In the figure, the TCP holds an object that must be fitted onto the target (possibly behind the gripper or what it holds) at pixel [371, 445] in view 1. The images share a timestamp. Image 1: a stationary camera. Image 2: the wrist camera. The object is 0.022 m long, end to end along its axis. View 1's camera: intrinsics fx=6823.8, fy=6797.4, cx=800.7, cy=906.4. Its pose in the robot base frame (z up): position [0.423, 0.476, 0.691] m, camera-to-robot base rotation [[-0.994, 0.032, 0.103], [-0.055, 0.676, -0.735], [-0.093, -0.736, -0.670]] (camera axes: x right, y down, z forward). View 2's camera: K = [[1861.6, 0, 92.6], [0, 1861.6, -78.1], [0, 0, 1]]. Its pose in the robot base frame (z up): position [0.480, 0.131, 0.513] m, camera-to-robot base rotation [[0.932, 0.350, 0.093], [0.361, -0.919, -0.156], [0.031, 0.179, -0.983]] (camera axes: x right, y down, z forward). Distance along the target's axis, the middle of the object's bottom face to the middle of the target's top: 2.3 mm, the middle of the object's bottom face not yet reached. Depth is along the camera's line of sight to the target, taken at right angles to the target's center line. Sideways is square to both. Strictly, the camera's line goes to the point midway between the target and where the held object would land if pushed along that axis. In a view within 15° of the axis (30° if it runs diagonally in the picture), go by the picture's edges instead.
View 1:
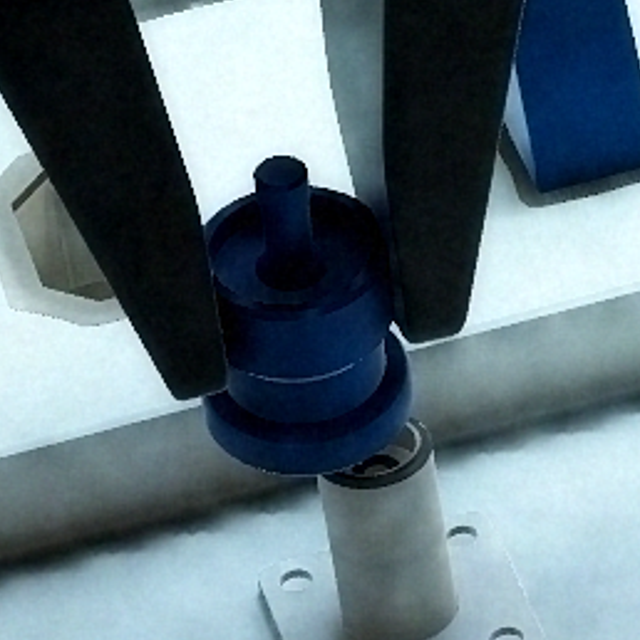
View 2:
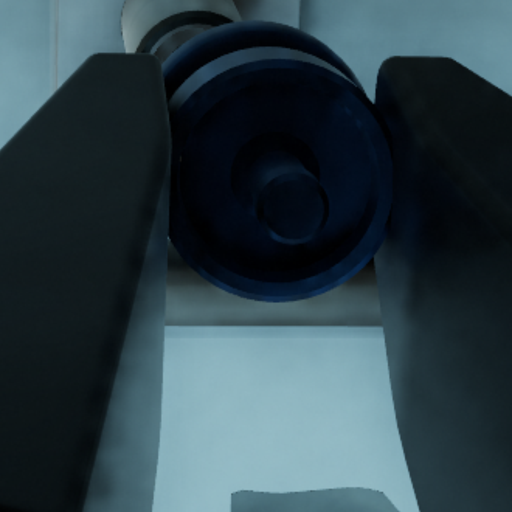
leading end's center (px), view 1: [309, 405]
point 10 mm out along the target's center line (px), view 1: [351, 332]
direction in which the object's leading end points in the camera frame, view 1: [0.03, 0.66, 0.75]
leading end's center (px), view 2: [252, 135]
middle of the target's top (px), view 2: [197, 76]
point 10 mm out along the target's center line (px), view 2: [211, 120]
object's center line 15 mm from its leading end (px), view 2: [278, 181]
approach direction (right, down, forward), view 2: [-0.03, -0.18, 0.98]
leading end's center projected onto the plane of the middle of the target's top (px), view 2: [248, 125]
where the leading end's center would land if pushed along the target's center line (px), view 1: [313, 431]

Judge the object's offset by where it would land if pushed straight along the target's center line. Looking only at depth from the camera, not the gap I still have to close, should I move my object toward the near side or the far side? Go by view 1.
Toward the near side.

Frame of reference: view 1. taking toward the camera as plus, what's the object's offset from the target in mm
-2.7 mm

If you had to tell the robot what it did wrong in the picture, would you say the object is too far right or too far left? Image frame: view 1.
I'd say it's too far left.

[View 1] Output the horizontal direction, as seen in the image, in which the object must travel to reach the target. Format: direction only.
right

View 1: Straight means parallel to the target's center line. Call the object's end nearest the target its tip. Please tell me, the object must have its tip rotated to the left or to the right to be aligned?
To the right.

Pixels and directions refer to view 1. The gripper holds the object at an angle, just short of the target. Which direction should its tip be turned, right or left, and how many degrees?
Right, 2 degrees

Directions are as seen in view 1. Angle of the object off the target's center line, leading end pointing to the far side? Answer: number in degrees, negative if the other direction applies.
7

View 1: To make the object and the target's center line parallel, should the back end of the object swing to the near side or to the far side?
far side
